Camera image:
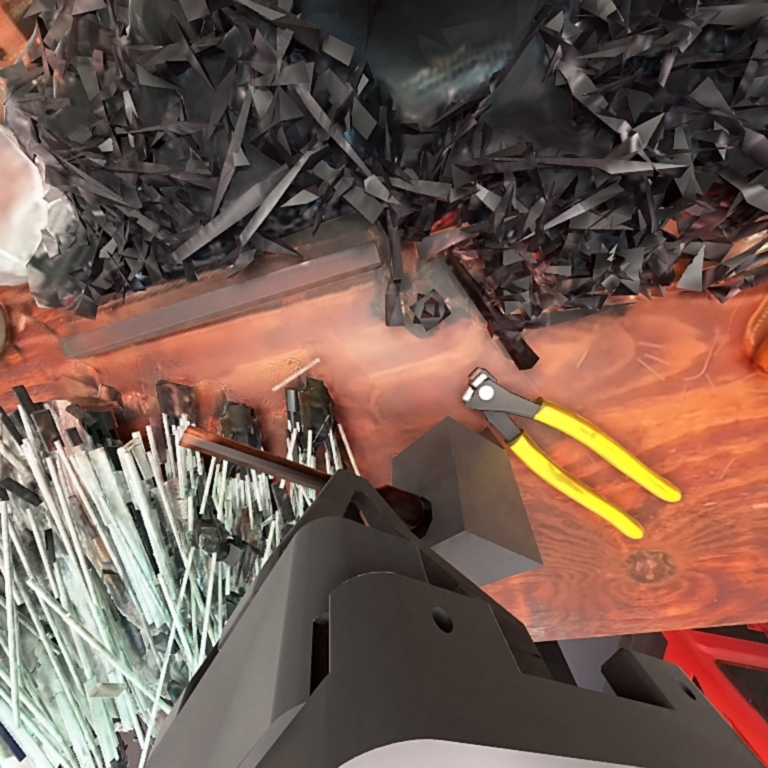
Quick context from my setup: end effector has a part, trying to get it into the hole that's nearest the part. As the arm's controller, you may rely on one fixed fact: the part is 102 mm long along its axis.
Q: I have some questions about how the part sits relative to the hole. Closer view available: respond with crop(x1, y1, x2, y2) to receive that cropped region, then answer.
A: crop(280, 380, 470, 570)
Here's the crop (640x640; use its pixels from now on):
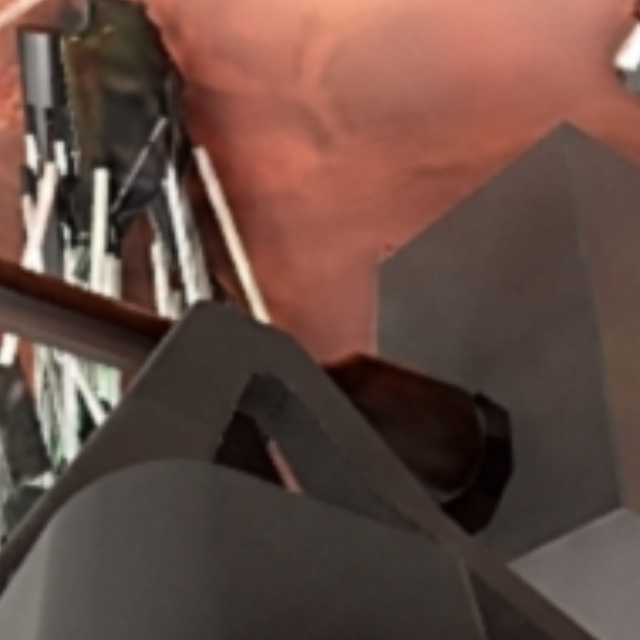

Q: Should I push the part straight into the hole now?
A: No. Tilt the part's back end 4° up in the image and 2° closer to the camera, pivoting on its leading end. Shift the part 1.8 mm down in the image. Then slide it straight in.
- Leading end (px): (458, 449)
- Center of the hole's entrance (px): (464, 467)
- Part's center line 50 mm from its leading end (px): (130, 338)
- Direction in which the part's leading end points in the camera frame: [0.84, 0.42, 0.35]
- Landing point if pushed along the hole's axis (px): (466, 453)
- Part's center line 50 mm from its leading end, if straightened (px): (145, 314)
